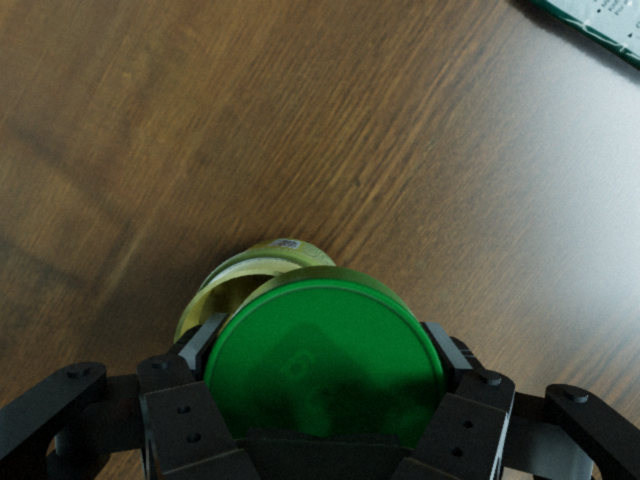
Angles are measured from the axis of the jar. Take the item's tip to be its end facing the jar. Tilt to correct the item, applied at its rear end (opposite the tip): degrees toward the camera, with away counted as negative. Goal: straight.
-4°

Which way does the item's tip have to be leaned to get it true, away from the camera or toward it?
Toward

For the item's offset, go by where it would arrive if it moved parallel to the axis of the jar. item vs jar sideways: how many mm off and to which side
21.6 mm, right
